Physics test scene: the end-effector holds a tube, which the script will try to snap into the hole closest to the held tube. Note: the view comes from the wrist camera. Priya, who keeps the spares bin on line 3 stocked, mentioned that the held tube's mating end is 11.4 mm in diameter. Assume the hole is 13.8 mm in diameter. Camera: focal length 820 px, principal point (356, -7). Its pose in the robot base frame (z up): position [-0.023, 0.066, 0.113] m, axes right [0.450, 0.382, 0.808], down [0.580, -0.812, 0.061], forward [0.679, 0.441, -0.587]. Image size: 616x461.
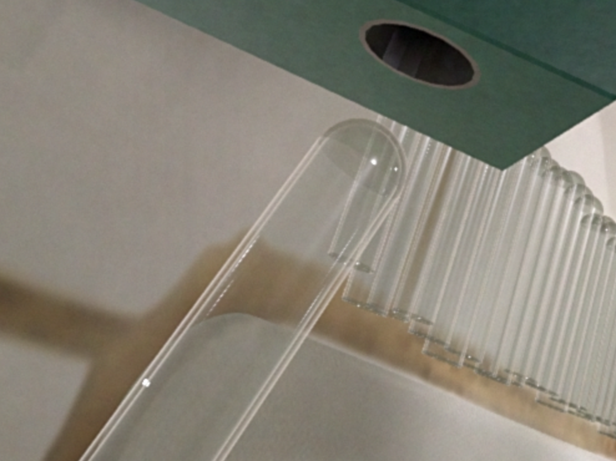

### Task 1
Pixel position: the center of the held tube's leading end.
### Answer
(385, 129)

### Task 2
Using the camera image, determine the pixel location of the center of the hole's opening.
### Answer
(418, 55)

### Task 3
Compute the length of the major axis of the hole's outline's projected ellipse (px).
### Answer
117

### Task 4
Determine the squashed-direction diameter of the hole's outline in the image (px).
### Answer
47

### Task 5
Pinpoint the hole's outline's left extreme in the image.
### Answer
(364, 33)

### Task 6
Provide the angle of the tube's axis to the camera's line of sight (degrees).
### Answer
72

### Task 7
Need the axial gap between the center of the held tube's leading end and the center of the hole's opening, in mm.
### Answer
9

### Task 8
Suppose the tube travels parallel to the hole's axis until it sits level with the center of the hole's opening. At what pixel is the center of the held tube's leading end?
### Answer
(411, 65)

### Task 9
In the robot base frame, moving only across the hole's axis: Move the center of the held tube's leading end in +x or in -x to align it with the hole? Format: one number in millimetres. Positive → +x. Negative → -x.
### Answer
-3

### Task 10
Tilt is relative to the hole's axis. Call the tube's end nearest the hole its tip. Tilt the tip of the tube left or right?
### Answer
Left

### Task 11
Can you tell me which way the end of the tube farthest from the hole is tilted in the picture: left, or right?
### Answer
Left

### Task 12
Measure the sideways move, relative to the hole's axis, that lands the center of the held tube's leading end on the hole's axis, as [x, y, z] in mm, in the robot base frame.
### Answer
[-2.7, 0.0, 2.3]

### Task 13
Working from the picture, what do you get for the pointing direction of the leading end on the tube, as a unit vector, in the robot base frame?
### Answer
[0.11, 0.98, 0.17]

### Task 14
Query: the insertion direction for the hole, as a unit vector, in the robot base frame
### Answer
[0.00, 1.00, 0.00]

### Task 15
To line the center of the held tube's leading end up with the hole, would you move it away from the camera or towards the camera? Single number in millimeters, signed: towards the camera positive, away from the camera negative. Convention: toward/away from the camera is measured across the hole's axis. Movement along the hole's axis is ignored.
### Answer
+4

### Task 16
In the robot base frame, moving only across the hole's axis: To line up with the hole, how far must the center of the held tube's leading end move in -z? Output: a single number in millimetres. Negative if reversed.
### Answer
-2

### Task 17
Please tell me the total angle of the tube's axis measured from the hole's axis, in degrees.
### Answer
12
